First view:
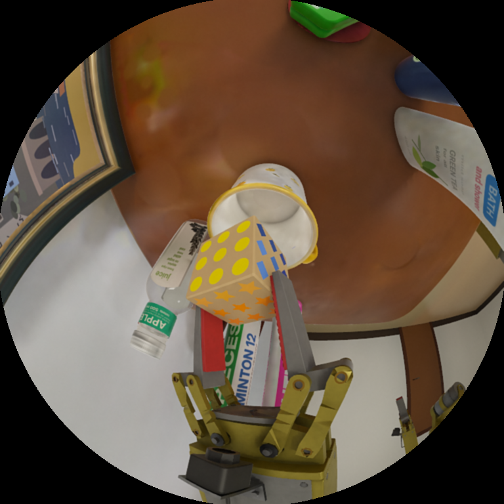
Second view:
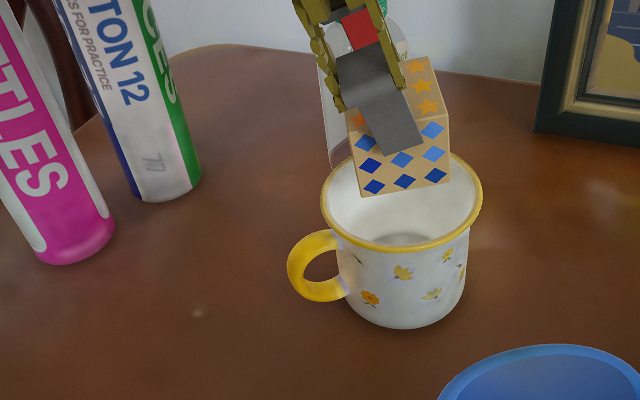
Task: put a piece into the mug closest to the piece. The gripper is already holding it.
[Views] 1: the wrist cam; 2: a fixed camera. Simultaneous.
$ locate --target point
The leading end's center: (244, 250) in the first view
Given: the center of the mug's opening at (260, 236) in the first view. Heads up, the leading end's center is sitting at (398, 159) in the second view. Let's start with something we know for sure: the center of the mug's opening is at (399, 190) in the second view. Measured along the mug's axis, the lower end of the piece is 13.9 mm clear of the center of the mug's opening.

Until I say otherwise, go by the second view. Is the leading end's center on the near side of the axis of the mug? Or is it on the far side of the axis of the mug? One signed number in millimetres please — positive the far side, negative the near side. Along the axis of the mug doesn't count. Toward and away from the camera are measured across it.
14
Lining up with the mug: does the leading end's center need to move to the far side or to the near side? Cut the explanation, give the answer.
Near side
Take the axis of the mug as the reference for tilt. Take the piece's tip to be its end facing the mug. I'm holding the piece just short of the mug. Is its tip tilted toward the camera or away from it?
Away from the camera.
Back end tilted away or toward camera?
toward
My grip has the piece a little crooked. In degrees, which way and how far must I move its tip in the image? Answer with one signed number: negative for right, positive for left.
4°
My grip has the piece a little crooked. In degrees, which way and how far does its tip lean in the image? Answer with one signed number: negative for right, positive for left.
-4°
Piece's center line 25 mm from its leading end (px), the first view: (243, 272)
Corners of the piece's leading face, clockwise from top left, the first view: (200, 243), (254, 213), (286, 257), (237, 276)
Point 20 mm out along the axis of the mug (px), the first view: (258, 252)
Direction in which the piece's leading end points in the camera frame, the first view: [0.02, -0.71, 0.70]
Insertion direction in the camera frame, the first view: [0.15, -0.69, 0.70]
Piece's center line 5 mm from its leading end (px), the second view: (398, 154)
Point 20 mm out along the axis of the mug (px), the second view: (399, 166)
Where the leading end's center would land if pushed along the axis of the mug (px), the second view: (399, 176)
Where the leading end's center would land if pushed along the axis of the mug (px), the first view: (247, 240)
